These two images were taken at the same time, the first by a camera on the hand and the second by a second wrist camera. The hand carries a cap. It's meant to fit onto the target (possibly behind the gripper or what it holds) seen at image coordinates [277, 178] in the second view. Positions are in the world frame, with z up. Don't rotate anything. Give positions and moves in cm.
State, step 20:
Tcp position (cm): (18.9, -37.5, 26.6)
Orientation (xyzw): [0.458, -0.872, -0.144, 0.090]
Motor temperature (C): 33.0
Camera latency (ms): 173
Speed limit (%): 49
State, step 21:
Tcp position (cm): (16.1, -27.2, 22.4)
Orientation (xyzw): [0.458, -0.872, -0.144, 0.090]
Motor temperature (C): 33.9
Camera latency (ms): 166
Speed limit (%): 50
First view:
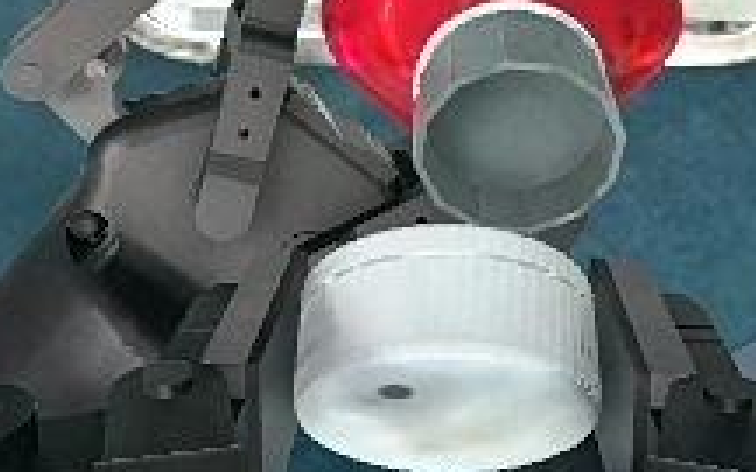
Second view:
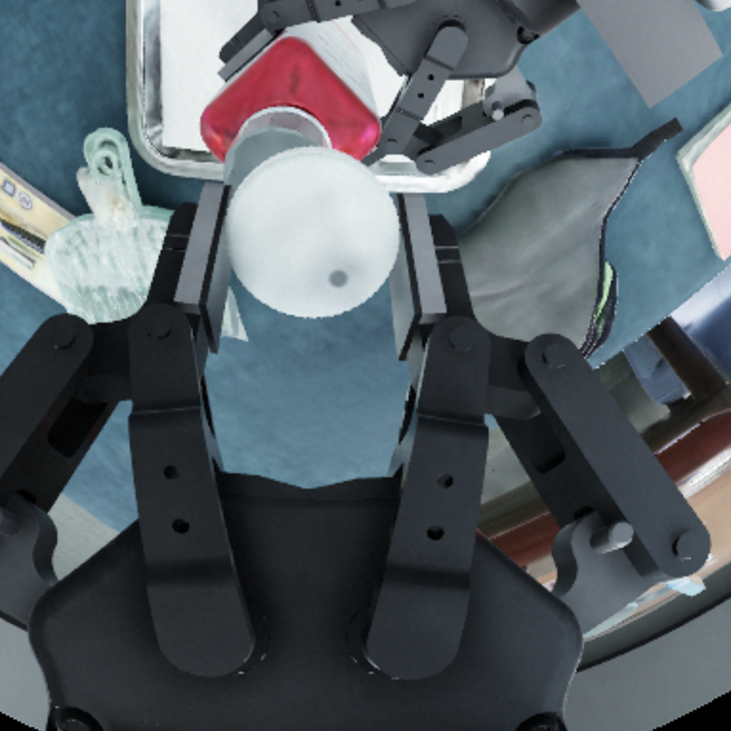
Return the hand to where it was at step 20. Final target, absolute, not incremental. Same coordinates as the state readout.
(18.9, -37.5, 26.6)
